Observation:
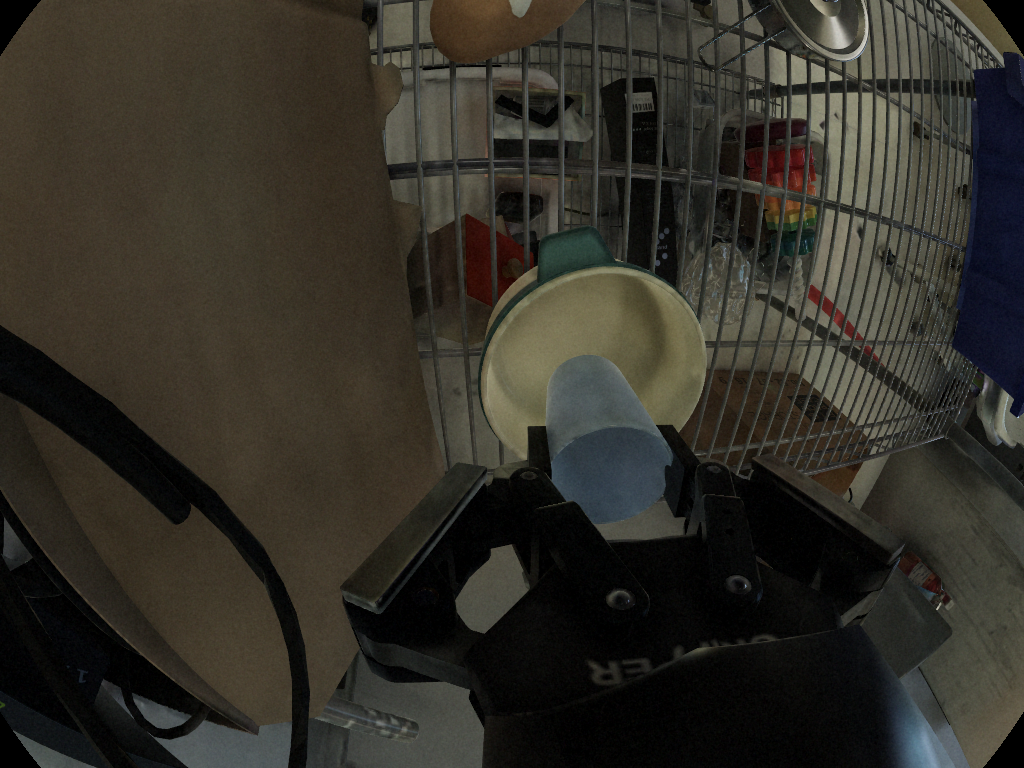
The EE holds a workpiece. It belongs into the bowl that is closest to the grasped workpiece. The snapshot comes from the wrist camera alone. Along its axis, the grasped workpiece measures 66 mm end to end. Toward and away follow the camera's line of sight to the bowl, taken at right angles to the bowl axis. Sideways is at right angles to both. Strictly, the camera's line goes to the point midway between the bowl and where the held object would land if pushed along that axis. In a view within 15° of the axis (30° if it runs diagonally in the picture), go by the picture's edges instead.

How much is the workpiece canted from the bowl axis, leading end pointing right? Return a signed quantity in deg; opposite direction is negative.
5
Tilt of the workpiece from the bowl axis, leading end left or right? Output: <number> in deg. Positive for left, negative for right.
-5
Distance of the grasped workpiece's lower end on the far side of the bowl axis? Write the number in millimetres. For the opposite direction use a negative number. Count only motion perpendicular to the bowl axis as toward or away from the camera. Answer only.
-9
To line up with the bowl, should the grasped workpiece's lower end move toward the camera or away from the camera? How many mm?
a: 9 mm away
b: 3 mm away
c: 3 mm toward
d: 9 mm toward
a
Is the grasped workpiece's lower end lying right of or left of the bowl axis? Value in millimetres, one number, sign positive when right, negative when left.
-8
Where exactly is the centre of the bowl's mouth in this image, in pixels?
(601, 386)
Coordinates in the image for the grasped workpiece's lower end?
(585, 388)
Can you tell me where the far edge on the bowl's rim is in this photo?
(637, 460)
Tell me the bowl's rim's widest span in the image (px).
224 px
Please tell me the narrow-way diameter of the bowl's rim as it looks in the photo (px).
191 px
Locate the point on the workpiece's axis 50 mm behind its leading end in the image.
(602, 452)
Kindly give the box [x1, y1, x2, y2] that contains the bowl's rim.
[486, 274, 703, 473]
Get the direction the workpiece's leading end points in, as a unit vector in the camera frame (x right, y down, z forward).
[0.01, -0.49, 0.87]
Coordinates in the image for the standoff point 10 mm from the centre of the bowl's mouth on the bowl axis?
(607, 396)
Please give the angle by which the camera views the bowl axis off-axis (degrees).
34°
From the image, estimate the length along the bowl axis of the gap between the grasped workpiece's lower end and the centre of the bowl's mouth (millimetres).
9 mm
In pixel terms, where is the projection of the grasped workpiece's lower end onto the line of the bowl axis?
(606, 395)
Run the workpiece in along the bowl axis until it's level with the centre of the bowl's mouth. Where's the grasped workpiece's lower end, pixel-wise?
(581, 380)
